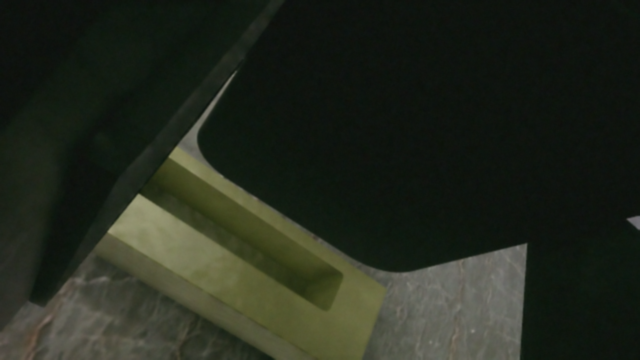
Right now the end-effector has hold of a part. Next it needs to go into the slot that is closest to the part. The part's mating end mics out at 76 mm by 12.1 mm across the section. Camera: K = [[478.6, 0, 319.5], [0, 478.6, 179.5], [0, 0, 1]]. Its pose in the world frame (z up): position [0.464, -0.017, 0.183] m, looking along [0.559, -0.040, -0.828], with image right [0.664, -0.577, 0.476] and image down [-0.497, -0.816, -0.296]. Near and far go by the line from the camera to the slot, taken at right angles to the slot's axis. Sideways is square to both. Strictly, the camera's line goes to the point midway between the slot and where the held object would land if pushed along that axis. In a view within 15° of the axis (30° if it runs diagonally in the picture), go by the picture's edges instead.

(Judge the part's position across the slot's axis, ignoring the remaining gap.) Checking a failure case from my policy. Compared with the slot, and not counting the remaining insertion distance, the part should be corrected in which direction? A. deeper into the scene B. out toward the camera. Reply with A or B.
B

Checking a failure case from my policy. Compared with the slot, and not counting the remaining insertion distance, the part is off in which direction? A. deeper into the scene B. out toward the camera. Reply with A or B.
A

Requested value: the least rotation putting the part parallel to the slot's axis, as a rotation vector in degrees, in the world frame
[1, 0, 0]

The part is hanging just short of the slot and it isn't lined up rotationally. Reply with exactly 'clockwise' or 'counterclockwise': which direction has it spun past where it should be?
counterclockwise

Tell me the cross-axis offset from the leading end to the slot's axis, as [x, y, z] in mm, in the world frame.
[-10.7, 1.4, 0.0]

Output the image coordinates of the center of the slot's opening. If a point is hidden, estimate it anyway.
(245, 234)

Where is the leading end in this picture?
(297, 205)

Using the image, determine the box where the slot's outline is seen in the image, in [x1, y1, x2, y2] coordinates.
[128, 149, 344, 314]

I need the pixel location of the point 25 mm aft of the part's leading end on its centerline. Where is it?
(336, 181)

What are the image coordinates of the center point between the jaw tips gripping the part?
(463, 81)

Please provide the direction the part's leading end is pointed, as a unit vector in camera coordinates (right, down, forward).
[-0.47, 0.31, 0.83]

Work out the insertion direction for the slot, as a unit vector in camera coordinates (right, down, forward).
[-0.48, 0.30, 0.83]

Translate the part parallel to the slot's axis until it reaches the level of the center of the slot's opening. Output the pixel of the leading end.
(270, 220)
